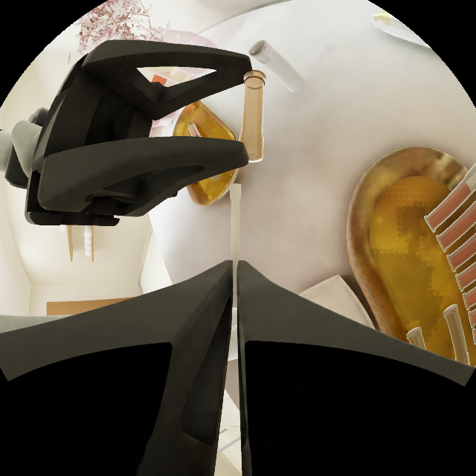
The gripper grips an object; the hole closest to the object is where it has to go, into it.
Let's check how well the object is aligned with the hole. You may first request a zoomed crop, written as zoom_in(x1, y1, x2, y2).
zoom_in(150, 150, 280, 280)
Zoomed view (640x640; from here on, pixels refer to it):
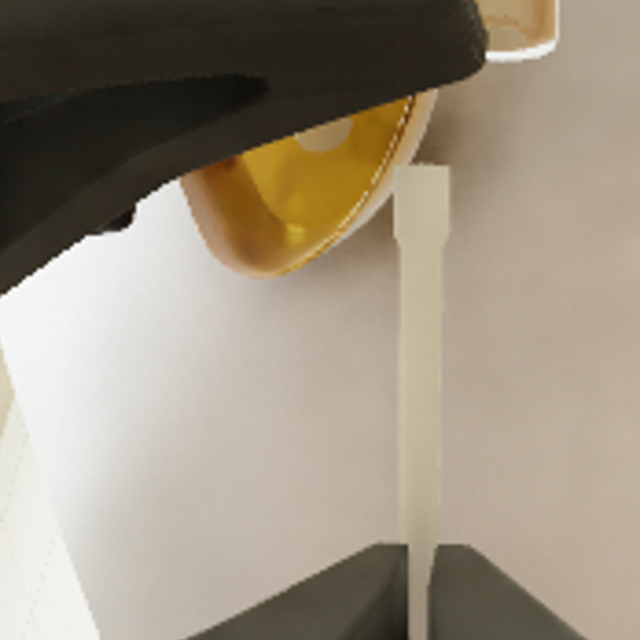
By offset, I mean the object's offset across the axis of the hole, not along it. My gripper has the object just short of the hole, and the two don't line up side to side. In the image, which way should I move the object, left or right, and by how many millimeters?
Right, 5 mm
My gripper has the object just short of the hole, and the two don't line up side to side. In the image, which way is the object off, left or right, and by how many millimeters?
Left, 5 mm
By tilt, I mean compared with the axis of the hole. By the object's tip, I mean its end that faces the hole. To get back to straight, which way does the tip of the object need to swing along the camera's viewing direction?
Away from the camera
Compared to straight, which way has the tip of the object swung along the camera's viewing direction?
Toward the camera
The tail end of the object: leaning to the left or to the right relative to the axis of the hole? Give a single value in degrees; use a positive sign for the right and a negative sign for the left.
1
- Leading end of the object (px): (422, 164)
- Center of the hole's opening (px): (494, 36)
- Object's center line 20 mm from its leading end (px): (420, 433)
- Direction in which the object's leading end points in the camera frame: [0.01, -0.97, -0.25]
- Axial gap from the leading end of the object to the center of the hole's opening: 1.0 cm
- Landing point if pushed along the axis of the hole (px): (425, 35)
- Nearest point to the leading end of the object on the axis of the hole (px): (492, 165)
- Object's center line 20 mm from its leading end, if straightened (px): (414, 441)
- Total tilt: 10°
